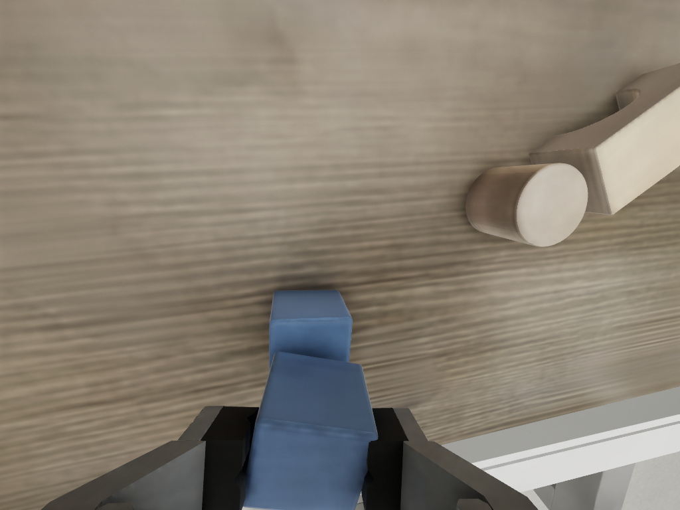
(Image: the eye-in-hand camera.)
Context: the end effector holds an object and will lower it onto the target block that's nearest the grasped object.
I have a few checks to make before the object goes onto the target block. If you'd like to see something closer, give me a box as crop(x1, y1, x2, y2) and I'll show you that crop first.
crop(210, 260, 460, 510)
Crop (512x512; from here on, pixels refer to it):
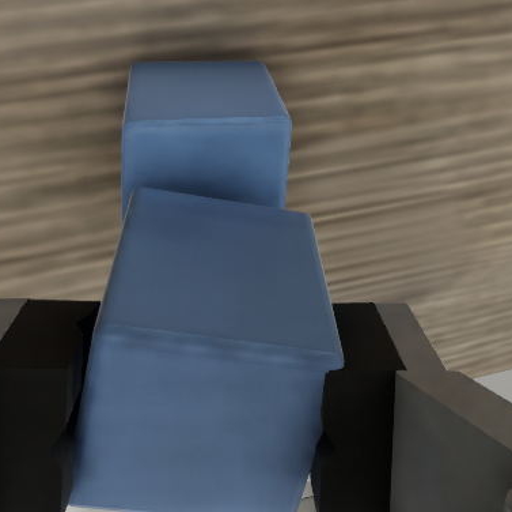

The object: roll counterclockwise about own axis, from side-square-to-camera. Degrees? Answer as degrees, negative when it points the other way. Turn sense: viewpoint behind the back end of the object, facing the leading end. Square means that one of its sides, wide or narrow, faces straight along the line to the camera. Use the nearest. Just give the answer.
-8

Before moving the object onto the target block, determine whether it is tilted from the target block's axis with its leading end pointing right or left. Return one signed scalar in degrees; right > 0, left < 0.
7

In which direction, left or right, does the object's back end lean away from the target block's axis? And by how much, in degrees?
left, 7 degrees

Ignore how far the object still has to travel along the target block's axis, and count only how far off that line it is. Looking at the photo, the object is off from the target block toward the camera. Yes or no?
No

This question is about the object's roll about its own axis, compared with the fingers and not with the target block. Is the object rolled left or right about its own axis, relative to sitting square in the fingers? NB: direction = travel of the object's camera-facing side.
right

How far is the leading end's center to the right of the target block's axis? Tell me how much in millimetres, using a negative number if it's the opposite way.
-1.0

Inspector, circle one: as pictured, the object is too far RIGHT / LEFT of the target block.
Left

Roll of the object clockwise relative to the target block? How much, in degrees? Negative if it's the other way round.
9

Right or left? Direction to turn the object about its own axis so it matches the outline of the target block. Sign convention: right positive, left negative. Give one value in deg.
-9
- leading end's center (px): (208, 267)
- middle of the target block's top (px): (206, 201)
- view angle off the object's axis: 42 degrees
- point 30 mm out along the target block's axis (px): (225, 358)
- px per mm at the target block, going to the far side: 5.1
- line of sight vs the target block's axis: 36 degrees
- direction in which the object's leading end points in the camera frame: [-0.05, -0.27, 0.96]
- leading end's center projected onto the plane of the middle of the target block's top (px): (205, 247)
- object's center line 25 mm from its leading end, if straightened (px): (223, 416)
